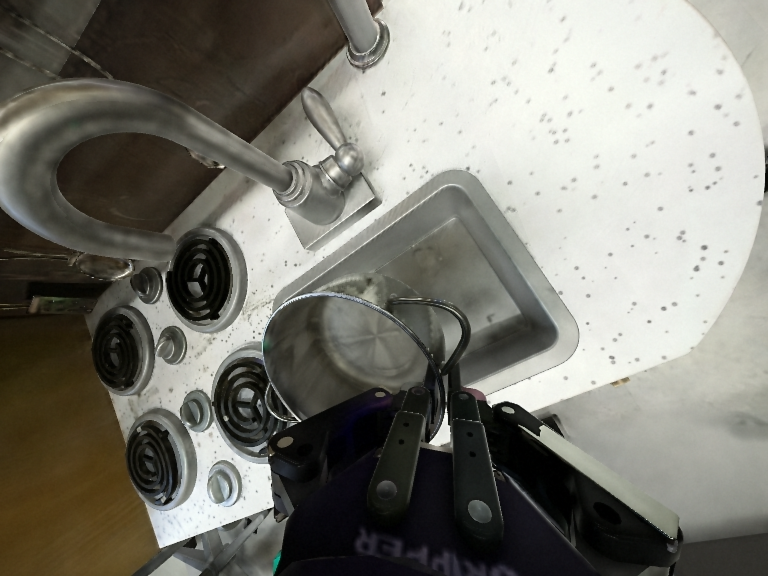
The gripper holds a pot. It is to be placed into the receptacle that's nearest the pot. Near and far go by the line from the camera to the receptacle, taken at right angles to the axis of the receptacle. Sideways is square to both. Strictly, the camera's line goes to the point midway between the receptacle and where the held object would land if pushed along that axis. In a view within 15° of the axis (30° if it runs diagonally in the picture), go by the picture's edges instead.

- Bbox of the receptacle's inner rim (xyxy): [278, 178, 566, 440]
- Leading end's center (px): (377, 335)
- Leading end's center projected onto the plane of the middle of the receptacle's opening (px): (387, 329)
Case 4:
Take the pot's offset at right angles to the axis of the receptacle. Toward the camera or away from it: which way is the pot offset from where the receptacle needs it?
Away
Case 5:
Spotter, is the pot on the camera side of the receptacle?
No
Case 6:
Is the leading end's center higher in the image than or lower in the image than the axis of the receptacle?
Lower
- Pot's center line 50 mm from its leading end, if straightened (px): (350, 348)
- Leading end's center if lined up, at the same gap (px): (385, 324)
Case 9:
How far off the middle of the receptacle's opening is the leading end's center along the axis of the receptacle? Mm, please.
Can't tell exactly from this far: probably 13 to 38 mm. A closer look would help.
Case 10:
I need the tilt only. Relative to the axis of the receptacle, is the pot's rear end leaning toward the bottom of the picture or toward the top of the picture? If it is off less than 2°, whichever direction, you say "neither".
Down
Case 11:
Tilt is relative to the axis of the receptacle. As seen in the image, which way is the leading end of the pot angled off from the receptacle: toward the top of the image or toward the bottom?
top
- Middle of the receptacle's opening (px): (395, 320)
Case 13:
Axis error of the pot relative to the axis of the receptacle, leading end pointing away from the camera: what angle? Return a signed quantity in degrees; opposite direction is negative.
-11
